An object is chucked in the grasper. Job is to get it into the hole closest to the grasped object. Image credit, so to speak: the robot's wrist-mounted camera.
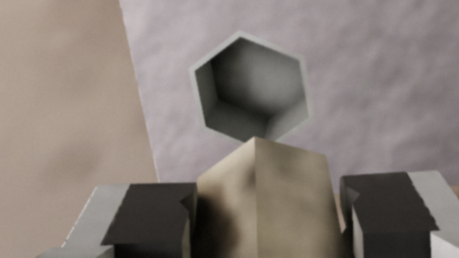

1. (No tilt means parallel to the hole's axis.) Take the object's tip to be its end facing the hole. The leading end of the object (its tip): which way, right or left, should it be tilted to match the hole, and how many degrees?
Right, 12°

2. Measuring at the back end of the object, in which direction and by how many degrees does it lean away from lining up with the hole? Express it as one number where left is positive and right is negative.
-12°

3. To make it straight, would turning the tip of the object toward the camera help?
No

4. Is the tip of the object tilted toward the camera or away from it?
toward

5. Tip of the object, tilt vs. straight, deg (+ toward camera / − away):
8°

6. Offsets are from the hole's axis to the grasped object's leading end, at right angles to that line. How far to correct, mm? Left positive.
8.0 mm

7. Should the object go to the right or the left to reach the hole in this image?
The left

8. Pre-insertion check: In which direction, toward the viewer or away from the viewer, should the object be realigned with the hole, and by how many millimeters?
Away from the viewer, 3.9 mm

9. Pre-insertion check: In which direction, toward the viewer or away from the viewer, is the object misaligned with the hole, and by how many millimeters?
Toward the viewer, 3.9 mm
